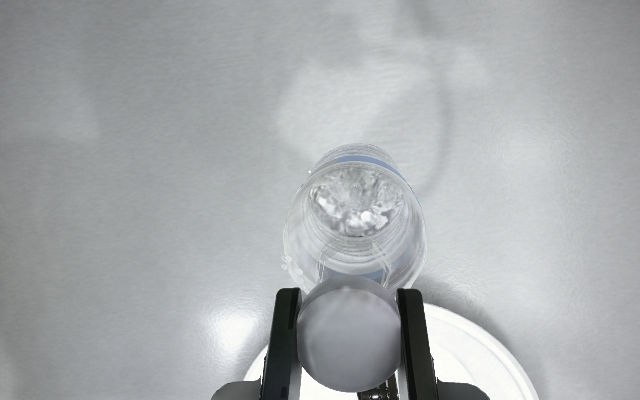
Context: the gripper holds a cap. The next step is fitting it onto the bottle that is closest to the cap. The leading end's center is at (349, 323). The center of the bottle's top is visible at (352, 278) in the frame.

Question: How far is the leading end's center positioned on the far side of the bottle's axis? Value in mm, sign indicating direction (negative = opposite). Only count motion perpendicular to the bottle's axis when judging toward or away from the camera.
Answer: 6.8
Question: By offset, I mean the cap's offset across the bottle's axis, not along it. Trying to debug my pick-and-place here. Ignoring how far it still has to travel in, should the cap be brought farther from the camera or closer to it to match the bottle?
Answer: Closer
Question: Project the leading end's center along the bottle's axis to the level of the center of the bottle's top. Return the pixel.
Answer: (350, 298)
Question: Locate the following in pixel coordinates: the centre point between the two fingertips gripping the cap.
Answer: (349, 309)
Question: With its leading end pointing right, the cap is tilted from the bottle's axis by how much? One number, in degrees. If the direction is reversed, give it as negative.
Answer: 0
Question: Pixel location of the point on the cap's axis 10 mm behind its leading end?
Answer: (349, 338)
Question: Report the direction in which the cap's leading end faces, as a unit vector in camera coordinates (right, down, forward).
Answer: [0.07, -0.16, 0.98]
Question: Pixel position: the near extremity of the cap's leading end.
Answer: (352, 273)
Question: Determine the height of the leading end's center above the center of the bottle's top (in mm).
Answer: 18.7 mm
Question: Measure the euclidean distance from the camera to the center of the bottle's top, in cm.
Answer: 15.8 cm
